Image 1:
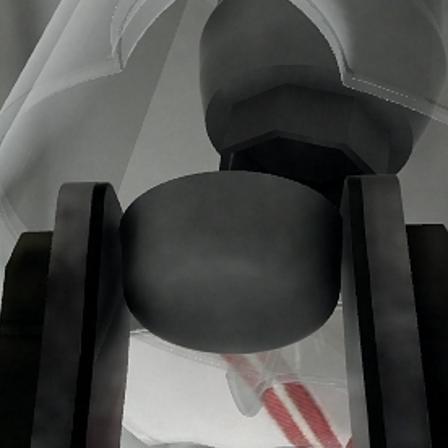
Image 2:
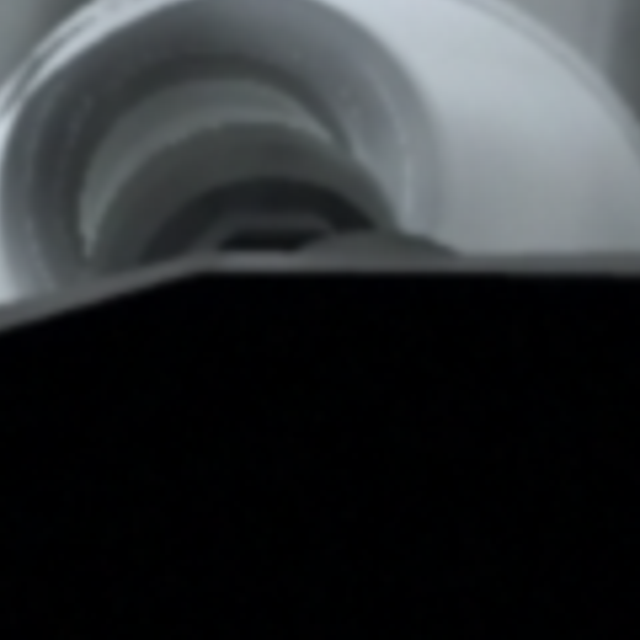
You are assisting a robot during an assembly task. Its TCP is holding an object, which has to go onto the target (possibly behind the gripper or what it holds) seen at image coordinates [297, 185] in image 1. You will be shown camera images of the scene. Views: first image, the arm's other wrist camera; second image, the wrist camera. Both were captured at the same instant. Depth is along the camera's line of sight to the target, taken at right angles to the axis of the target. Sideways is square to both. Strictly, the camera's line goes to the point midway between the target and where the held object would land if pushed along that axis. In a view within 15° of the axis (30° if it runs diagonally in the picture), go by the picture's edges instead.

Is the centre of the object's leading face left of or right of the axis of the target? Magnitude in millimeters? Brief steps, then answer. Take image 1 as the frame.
Leading end at (231, 238), target at (297, 185)
Gap along the axis ≈ 11.5 mm
Pushed straight on, it lands at (246, 171)
Its miss has a component of 52.9 px left
Scale that way ≈ 6.91 px/mm
Offset = 52.9 / 6.91 = 7.7 mm
Answer: 7.7 mm left
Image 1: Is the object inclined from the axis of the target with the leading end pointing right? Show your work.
Leading end at (231, 238)
10 mm back along its center line: (230, 302)
If it were straight, that would be at (216, 301)
The difference has a component of 13.5 px right
At about 7.55 px/mm, that's 13.5 / 7.55 = 1.8 mm
Its tail end leans asin(1.8 / 10) = 10° that way, so its leading end points left
Answer: No
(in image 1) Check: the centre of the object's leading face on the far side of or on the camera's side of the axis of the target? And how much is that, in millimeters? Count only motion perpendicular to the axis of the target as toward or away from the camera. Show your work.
Image 1: leading end at (231, 238), target at (297, 185)
Image 2: leading end at (372, 379), target at (278, 337)
Let g be the gap along the axis, d the offset away from image 1's camera, and s the offset to the right in image 1
s ≈ -7.7 mm
In image 1 it looks 8.8 mm out along the axis: 0.83 g + 0.56 d + 0.02 s = 8.8
In image 2 it looks 8.0 mm out along the axis: 0.35 g - 0.84 d - 0.41 s = 8.0
Solving: g = 11.5 mm, d = -1.0 mm
Answer: 1.0 mm to the camera's side
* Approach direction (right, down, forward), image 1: [0.21, -0.85, 0.48]
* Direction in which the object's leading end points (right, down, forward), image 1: [0.03, -0.85, 0.52]
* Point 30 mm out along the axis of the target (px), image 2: (331, 443)
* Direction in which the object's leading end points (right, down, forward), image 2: [0.04, -0.10, 0.99]
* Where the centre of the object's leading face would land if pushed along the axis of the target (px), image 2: (349, 343)
